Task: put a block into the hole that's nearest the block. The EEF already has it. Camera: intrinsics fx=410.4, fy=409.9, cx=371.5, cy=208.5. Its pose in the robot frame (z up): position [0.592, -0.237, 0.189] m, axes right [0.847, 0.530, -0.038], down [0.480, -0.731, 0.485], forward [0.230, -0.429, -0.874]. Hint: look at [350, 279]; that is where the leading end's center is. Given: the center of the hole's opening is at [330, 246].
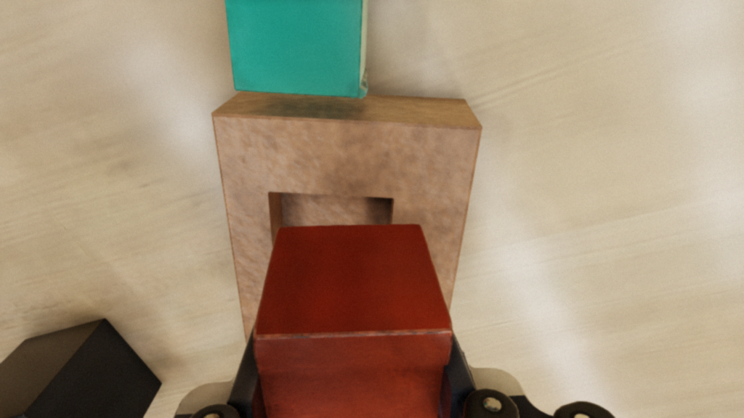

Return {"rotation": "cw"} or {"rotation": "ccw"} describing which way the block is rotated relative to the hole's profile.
{"rotation": "ccw"}
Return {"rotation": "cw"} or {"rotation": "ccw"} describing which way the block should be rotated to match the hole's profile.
{"rotation": "cw"}
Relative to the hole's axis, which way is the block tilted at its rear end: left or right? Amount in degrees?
6° right
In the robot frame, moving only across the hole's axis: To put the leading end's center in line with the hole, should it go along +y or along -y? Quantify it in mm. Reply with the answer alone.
7 mm -y
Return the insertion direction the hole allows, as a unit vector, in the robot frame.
[0.00, 0.00, -1.00]
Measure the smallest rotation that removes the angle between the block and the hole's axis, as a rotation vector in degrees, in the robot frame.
[2, -5, 0]
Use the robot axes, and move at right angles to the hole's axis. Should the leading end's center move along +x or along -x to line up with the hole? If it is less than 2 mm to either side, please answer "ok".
-x
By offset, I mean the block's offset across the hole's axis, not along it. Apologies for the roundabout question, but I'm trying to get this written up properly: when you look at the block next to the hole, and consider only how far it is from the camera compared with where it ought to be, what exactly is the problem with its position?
It's too close to the camera
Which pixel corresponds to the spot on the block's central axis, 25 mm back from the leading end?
[351, 328]
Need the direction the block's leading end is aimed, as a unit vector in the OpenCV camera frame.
[-0.06, -0.50, 0.87]
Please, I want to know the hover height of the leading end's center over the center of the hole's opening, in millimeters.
25
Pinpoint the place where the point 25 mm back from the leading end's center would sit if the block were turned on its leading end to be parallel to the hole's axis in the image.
[344, 327]
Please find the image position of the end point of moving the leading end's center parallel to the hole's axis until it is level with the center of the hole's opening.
[355, 243]
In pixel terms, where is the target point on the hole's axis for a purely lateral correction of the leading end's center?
[322, 282]
